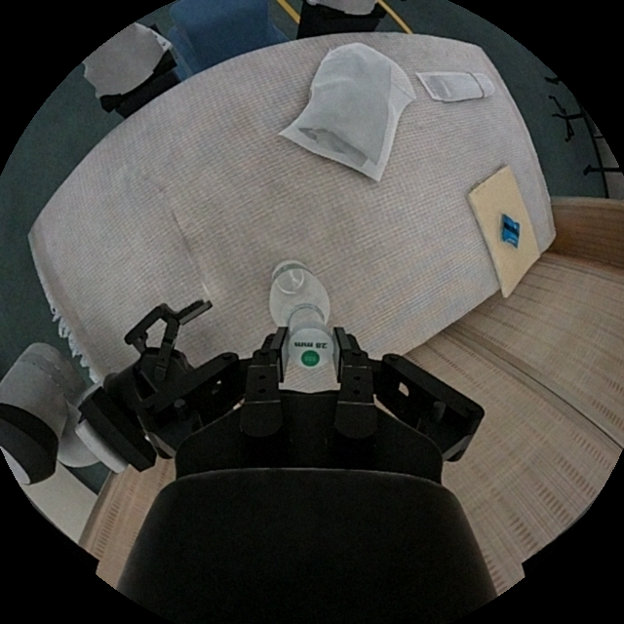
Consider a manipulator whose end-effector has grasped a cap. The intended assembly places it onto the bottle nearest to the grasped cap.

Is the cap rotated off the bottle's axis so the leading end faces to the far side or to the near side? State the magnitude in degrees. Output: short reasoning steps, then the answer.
Leading end at (310, 340)
10 mm back along its center line: (310, 346)
If it were straight, that would be at (313, 346)
The difference has a component of 0.8 px to the near side
At about 1.36 px/mm, that's 0.8 / 1.36 = 0.6 mm
Its tail end leans asin(0.6 / 10) = 3° that way, so its leading end points to the far side
Final answer: 3° to the far side
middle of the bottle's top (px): (307, 329)
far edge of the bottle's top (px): (313, 344)
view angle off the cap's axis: 23°
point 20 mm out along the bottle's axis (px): (311, 340)
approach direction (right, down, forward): [-0.15, -0.29, 0.95]
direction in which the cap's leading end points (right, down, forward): [0.00, -0.28, 0.96]
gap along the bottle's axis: 15.8 mm
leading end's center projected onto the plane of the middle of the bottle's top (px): (307, 332)
